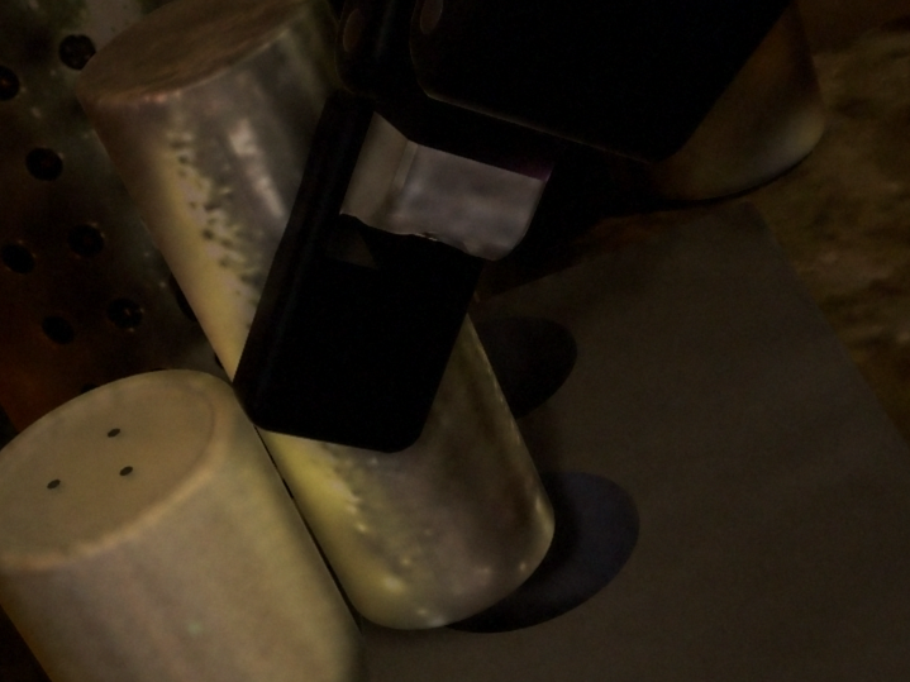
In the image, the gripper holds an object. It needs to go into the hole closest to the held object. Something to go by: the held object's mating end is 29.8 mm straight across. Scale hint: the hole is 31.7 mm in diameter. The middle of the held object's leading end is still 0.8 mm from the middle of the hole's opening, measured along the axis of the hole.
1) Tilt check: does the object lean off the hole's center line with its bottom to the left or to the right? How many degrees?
1° right
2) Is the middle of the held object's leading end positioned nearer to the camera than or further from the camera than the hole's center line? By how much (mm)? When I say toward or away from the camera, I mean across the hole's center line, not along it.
4.4 mm further
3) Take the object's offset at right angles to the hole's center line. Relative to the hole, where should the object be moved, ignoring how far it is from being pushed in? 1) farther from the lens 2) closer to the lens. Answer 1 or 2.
2
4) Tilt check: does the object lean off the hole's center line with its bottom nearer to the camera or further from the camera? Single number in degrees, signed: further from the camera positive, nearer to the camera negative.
0
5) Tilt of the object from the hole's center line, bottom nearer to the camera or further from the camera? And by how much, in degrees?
0°
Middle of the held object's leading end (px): [451, 553]
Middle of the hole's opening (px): [523, 548]
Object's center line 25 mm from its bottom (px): [380, 408]
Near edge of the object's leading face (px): [477, 617]
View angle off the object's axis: 54°
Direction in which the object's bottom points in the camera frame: [0.36, 0.77, 0.54]
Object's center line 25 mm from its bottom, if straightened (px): [384, 406]
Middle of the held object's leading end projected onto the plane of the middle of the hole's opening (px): [453, 557]
